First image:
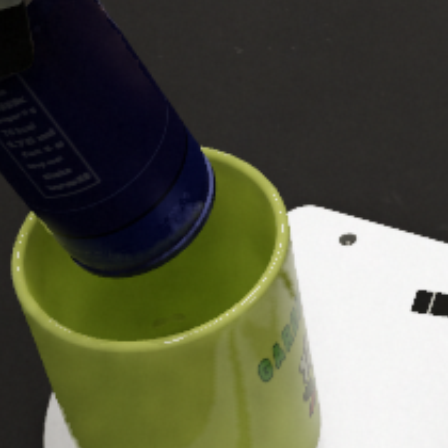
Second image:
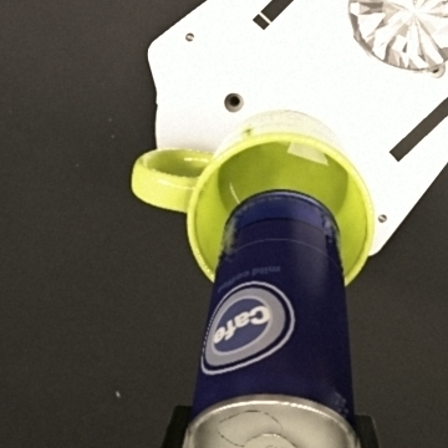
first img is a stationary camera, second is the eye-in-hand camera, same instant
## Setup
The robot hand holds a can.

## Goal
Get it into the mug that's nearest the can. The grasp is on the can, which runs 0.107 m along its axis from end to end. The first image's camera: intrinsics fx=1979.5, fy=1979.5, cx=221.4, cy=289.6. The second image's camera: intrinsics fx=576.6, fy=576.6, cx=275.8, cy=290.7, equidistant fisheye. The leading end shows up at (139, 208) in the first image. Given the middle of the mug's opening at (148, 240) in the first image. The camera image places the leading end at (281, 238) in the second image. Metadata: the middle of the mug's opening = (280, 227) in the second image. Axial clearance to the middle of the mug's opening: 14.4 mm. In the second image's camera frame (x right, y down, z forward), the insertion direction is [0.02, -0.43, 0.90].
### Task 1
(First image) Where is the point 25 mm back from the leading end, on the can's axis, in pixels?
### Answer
(102, 159)

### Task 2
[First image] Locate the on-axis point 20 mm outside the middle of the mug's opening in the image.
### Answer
(136, 194)

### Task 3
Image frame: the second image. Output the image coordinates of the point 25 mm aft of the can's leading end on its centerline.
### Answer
(279, 276)

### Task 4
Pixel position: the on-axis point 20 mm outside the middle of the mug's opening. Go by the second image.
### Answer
(280, 242)

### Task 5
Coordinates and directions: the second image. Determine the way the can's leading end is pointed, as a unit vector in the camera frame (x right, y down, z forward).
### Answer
[0.04, -0.66, 0.75]

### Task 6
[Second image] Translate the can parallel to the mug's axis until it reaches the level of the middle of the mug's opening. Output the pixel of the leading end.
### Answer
(282, 227)

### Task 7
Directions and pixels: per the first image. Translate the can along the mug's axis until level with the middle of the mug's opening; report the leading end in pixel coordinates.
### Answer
(148, 241)

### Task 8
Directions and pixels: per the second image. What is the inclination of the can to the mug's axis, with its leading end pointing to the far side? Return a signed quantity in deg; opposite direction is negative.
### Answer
-15.7

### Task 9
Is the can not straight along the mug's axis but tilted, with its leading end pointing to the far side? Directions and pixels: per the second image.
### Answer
No

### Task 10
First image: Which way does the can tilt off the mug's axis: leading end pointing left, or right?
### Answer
Right
